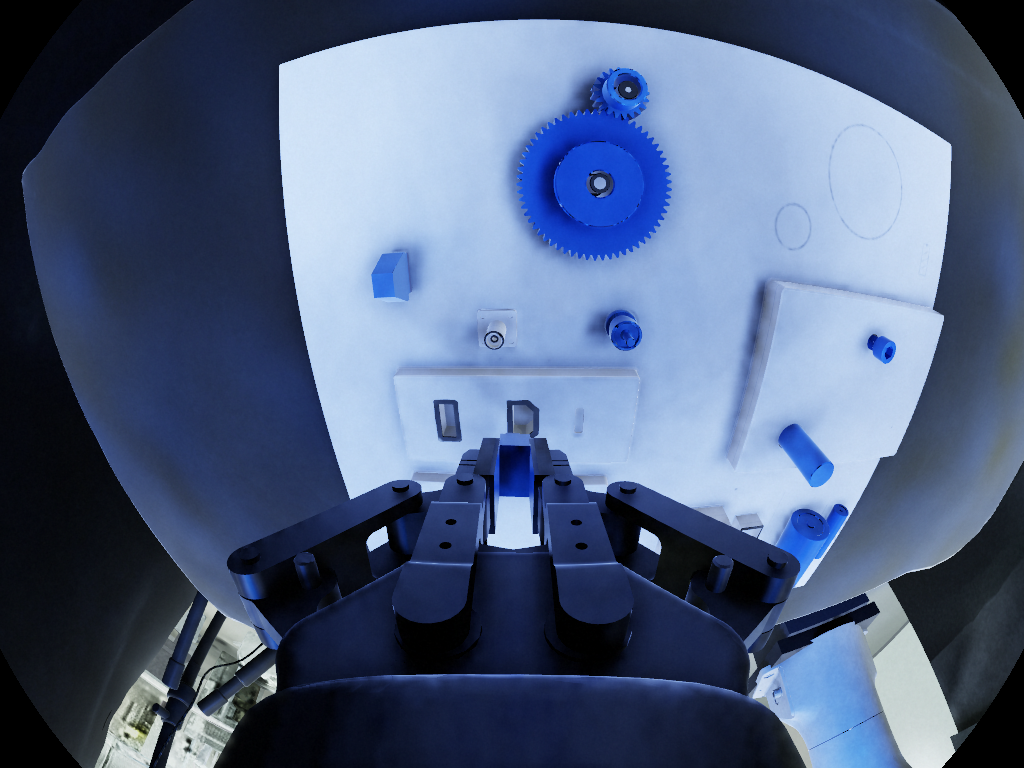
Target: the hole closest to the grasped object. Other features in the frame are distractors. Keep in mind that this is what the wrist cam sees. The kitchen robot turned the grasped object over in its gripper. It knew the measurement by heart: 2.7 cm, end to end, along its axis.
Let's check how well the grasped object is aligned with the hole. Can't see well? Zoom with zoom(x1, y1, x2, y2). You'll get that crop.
zoom(410, 350, 590, 530)
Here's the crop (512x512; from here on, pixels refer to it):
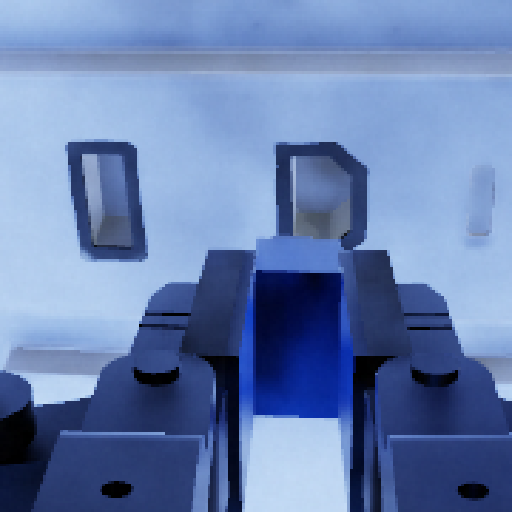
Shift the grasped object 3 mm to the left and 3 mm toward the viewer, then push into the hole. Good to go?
No. That move goes the wrong way. Tilt the grasped object's back end 20 deg away from the viewer, pivoting on its leading end. Shift the grasped object 3 mm to the right and 3 mm toward the viewer. Then guide it straight in.
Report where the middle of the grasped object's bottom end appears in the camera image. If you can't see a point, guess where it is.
x=296, y=287
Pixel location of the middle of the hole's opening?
x=320, y=204
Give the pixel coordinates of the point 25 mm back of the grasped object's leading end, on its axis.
x=296, y=341
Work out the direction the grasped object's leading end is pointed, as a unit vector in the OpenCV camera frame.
[0.00, -0.13, 0.99]
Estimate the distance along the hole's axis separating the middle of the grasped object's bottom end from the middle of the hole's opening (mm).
20 mm
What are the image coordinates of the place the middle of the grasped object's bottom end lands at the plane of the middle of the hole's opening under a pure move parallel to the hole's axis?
x=301, y=217
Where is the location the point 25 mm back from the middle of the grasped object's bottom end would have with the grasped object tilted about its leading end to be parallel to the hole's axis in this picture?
x=287, y=393
